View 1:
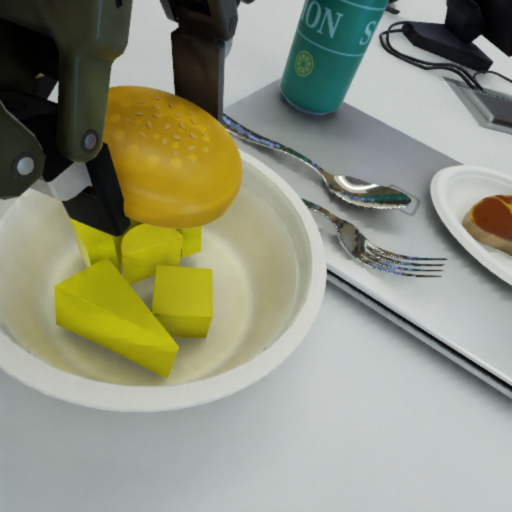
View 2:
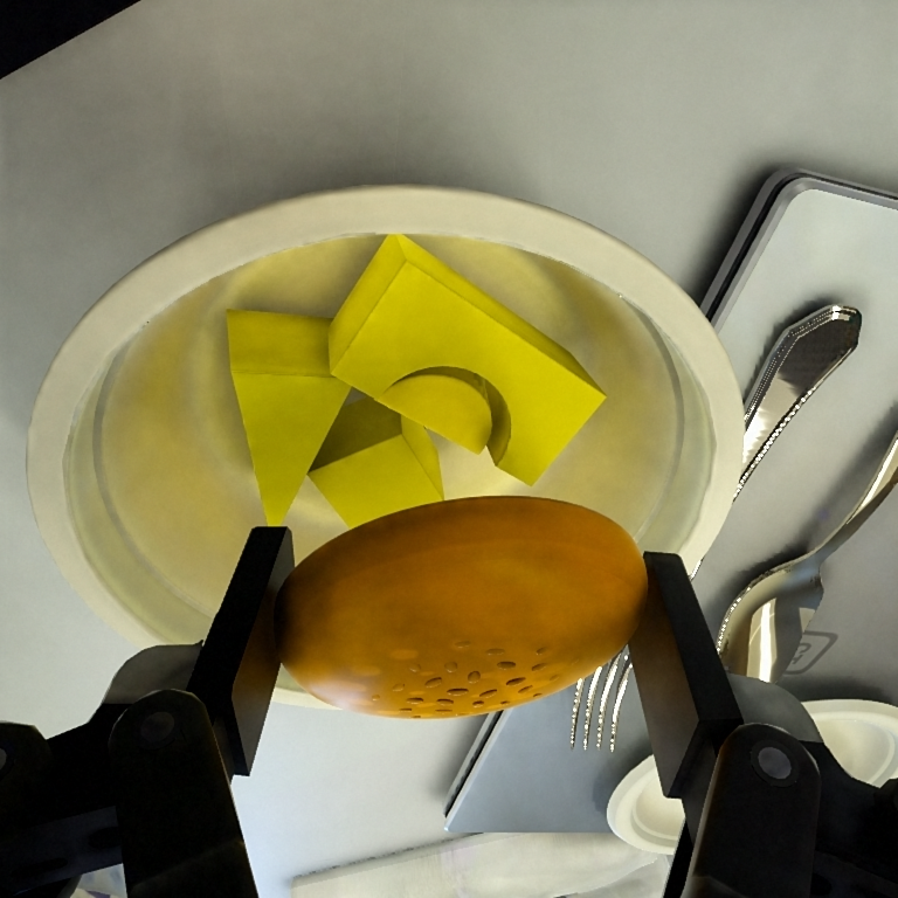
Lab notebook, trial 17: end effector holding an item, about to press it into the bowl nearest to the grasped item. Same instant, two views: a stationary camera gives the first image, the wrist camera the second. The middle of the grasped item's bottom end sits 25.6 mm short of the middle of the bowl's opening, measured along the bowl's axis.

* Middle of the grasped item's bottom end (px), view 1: [160, 161]
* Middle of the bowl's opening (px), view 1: [163, 225]
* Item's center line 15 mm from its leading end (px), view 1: [169, 131]
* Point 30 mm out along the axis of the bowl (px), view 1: [166, 172]
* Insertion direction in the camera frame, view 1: [-0.24, 0.61, 0.75]
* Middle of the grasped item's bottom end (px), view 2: [458, 597]
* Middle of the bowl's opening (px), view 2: [405, 531]
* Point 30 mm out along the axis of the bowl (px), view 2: [413, 643]
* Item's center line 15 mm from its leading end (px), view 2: [470, 673]
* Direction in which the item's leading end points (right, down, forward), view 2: [-0.13, -0.77, 0.62]
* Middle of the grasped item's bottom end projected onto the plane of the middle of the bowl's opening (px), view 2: [445, 505]
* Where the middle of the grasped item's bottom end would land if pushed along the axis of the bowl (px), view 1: [158, 206]

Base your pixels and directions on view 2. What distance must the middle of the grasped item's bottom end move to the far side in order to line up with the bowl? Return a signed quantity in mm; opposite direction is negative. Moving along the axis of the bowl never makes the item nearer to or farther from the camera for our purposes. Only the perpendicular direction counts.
6.9

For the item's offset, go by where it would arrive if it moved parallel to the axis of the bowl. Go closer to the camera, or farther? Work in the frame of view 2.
Farther.

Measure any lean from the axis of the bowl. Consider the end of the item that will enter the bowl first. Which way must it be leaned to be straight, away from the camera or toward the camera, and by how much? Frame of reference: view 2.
Away from the camera, 11.2°

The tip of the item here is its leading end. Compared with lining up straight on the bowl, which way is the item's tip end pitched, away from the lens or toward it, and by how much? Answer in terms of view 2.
Toward the lens, 11.2°

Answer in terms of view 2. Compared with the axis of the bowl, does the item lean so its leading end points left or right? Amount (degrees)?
Left, 1.4 degrees

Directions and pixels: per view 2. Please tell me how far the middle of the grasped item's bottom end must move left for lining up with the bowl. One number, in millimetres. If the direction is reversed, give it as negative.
9.7

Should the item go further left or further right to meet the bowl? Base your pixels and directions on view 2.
left

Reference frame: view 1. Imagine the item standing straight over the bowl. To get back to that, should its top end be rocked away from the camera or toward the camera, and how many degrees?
Away from the camera, 3.1 degrees.
